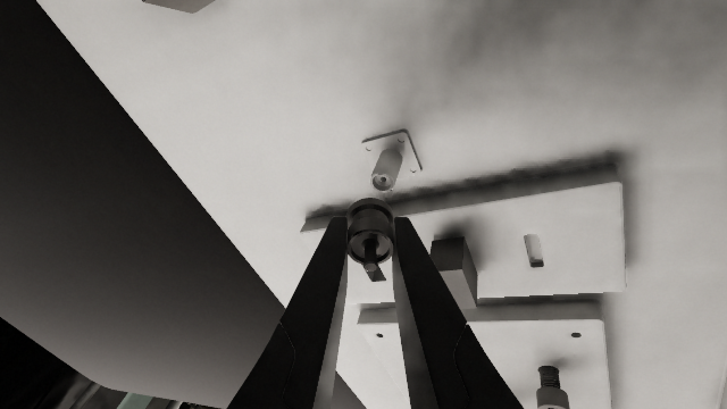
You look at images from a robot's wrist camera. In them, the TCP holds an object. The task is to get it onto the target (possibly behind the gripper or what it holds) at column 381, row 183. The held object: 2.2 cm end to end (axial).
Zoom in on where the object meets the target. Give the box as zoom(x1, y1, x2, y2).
zoom(290, 120, 460, 290)
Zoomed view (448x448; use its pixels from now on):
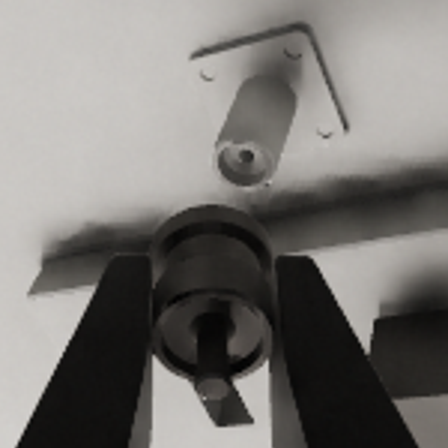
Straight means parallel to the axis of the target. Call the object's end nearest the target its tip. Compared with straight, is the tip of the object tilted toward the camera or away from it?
The tip is tilted 9° away from the camera.
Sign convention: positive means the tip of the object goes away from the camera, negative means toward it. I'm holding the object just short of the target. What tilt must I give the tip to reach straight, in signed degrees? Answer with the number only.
-9
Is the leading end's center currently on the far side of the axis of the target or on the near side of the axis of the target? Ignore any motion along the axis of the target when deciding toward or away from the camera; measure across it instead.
far side
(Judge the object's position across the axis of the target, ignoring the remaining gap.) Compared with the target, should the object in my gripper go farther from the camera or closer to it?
It should go closer to the camera.
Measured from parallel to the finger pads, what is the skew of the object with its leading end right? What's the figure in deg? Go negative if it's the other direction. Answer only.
1
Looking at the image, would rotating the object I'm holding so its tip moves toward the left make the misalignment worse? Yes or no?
Yes
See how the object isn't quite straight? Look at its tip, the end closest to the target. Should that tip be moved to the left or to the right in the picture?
Right
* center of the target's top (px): (242, 165)
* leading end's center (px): (210, 254)
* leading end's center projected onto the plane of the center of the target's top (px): (231, 200)
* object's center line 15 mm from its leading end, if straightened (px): (176, 345)
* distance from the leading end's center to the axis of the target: 6 mm
